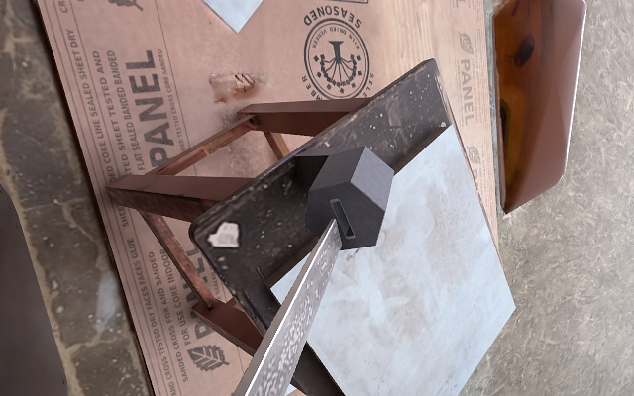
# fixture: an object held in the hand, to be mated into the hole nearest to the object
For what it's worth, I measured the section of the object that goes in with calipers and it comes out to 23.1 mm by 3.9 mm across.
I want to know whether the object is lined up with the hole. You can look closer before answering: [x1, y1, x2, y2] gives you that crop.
[270, 190, 420, 340]
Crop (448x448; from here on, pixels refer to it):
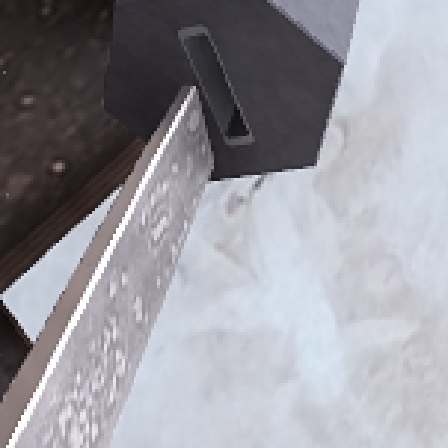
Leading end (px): (198, 126)
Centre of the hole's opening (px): (216, 87)
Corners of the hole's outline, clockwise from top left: (181, 37), (206, 32), (250, 135), (226, 139)
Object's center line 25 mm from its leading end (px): (156, 216)
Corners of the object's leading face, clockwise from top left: (180, 84), (195, 85), (214, 165), (200, 164)
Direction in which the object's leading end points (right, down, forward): [0.33, -0.56, 0.76]
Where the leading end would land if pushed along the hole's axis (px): (204, 110)
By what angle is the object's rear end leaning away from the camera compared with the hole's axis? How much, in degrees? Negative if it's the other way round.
4
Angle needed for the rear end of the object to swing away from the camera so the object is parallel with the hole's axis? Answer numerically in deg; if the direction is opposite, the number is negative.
-4
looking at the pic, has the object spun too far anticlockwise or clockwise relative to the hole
clockwise
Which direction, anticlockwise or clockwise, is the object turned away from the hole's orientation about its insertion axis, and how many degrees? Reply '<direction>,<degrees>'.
clockwise,11
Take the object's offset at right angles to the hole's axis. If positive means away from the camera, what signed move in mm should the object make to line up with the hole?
-6.3 mm
